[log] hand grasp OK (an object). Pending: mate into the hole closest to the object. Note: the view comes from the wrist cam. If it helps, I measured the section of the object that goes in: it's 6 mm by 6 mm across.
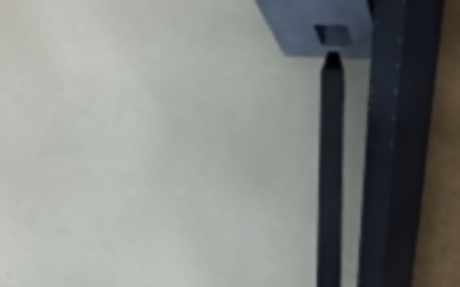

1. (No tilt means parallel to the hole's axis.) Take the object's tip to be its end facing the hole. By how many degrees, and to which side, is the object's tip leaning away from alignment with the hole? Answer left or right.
8 degrees, left
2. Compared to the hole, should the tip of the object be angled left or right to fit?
Right.
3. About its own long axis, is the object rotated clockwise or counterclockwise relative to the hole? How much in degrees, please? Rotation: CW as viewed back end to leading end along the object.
Hard to tell from this view: somewhere between 36° clockwise and 1° counterclockwise. A closer look or another angle would help.
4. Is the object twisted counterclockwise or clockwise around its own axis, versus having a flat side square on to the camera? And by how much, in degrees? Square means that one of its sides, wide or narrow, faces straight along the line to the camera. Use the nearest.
Can't tell exactly from this view: somewhere between 15° clockwise and 22° counterclockwise. I'd look again from closer, or from another side.
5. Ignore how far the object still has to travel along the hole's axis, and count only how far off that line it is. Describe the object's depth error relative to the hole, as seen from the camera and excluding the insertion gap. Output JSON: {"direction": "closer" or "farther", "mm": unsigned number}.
{"direction": "closer", "mm": 2.7}
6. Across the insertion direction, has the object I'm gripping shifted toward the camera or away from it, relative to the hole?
It has shifted toward the camera.
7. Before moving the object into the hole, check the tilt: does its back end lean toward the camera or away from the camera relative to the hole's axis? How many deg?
toward, 6°
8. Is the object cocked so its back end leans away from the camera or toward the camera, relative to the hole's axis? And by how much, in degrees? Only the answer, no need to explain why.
toward, 6°
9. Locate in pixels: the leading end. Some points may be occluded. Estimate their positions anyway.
(333, 53)
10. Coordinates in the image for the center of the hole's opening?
(334, 35)
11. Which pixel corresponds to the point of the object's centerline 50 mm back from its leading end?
(329, 244)
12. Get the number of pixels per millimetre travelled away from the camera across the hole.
2.2
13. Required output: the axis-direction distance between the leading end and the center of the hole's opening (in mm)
5.9 mm
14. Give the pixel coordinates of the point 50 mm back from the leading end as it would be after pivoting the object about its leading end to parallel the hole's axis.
(301, 245)
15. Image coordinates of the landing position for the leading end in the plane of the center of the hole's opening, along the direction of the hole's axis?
(337, 30)
